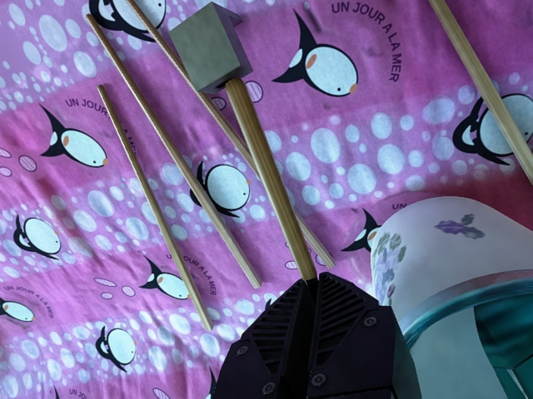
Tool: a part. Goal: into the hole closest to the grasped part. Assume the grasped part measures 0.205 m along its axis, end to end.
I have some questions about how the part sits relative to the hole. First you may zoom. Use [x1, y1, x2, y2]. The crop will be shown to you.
[190, 40, 290, 140]
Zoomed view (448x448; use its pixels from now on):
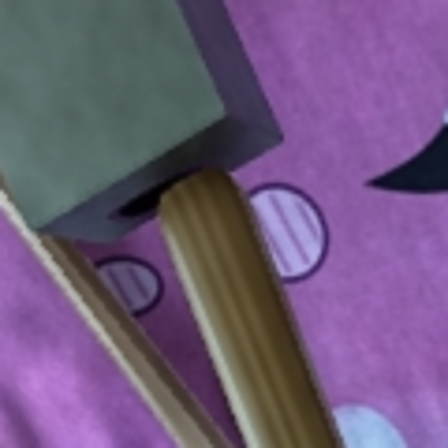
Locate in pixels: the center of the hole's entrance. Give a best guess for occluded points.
(164, 192)
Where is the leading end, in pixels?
(193, 182)
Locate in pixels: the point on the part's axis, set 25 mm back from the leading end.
(274, 388)
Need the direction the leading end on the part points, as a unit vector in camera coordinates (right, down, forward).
[-0.37, -0.93, 0.00]
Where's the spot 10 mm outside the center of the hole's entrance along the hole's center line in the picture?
(201, 273)
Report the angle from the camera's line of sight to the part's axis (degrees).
67.9°
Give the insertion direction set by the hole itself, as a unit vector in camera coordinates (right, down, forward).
[-0.42, -0.90, -0.13]
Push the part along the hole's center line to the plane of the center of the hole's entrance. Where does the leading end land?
(186, 168)
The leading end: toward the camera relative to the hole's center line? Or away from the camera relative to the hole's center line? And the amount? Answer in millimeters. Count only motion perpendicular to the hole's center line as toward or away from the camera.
Toward, 5 mm
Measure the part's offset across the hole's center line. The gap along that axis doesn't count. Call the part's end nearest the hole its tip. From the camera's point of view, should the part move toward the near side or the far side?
Toward the far side.
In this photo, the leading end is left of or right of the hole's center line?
Right
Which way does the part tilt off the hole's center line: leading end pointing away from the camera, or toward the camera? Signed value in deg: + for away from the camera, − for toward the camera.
+7.7
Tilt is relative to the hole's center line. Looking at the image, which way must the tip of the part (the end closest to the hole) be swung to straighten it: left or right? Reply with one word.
left
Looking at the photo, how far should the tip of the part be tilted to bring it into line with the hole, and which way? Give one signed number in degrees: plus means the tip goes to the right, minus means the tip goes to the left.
-3.0°
